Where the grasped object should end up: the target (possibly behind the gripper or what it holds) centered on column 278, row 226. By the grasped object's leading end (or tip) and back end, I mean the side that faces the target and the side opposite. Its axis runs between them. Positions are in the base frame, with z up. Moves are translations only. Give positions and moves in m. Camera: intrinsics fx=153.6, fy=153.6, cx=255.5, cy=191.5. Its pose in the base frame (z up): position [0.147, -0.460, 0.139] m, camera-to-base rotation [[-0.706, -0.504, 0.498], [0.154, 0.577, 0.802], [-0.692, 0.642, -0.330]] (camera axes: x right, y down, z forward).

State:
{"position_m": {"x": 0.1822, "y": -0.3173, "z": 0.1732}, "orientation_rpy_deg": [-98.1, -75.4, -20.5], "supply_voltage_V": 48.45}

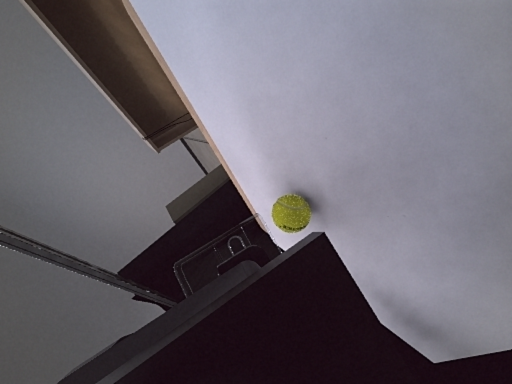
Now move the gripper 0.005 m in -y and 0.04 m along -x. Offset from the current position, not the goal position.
{"x": -0.0400, "y": -0.0050, "z": 0.0000}
